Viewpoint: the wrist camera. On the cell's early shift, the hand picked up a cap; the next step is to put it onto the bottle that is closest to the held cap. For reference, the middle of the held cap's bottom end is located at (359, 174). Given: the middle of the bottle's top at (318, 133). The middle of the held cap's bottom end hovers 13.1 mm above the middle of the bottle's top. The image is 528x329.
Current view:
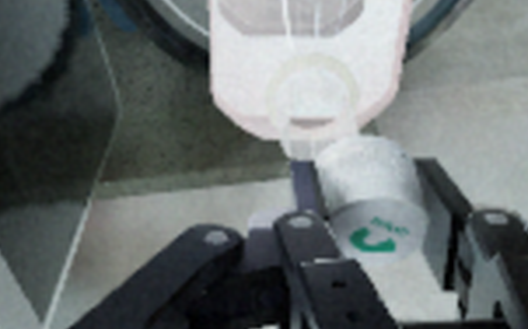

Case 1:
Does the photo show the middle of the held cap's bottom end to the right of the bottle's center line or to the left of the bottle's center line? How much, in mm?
9.8 mm right

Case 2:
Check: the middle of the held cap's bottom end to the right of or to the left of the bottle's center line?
right

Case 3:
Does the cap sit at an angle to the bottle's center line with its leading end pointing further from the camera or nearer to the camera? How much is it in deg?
6 degrees nearer

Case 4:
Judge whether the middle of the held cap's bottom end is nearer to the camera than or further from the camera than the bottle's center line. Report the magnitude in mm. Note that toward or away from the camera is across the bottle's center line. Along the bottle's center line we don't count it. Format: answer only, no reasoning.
7.9 mm further
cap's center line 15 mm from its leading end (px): (367, 212)
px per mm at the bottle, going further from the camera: 2.6
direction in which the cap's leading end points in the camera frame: [0.00, -0.67, 0.74]
